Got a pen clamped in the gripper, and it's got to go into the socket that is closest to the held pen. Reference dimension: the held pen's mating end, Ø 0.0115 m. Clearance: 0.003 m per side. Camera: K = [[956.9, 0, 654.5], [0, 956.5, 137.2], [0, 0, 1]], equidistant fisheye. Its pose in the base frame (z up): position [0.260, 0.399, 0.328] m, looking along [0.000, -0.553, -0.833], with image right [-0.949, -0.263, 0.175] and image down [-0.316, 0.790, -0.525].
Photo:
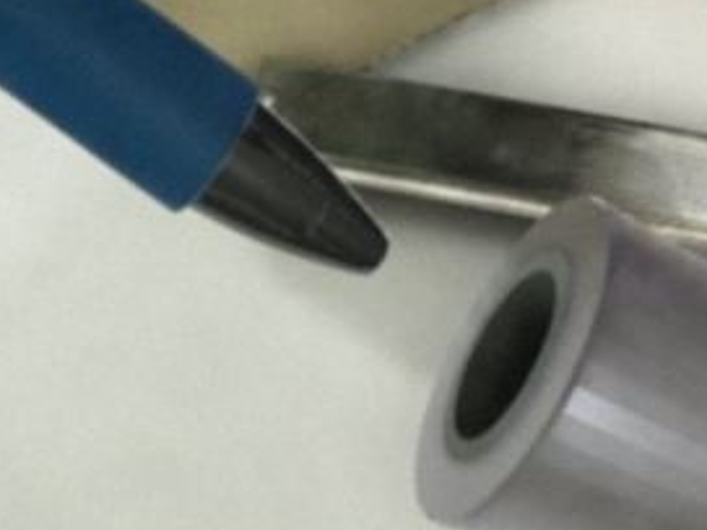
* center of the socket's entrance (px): [502, 353]
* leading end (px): [376, 257]
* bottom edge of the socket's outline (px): [459, 437]
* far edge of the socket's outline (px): [477, 339]
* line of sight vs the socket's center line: 71.1°
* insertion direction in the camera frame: [0.79, 0.51, 0.35]
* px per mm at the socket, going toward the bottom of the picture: 10.9
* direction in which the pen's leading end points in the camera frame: [0.65, 0.56, 0.51]
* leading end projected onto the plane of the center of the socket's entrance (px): [539, 345]
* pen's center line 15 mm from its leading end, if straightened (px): [211, 161]

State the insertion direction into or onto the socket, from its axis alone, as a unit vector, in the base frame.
[-0.91, 0.00, -0.42]

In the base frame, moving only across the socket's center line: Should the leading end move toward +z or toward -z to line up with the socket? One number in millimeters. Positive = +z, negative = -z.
-7.1

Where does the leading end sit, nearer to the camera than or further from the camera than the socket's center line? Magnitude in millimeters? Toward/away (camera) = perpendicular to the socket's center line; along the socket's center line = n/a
7.5 mm nearer

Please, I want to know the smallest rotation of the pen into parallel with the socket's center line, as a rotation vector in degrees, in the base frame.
[0, 12, 0]

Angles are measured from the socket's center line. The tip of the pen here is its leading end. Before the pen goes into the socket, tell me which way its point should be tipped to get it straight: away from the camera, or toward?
Toward

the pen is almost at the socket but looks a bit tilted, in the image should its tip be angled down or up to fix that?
its tip should be angled up.
